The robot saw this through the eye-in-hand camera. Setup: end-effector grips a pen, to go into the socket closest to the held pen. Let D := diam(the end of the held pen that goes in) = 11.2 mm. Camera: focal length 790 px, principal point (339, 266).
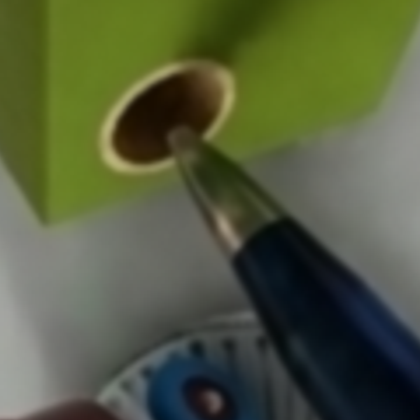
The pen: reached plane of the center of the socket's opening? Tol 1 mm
No
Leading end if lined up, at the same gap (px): (185, 140)
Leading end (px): (177, 134)
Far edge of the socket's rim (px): (190, 146)
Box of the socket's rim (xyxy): [111, 70, 224, 164]
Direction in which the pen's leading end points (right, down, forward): [-0.60, -0.73, 0.32]
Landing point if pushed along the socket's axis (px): (162, 113)
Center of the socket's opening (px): (170, 119)
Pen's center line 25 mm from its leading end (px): (330, 329)
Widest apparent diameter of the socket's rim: 127 px
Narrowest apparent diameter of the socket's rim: 73 px
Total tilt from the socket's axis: 1°
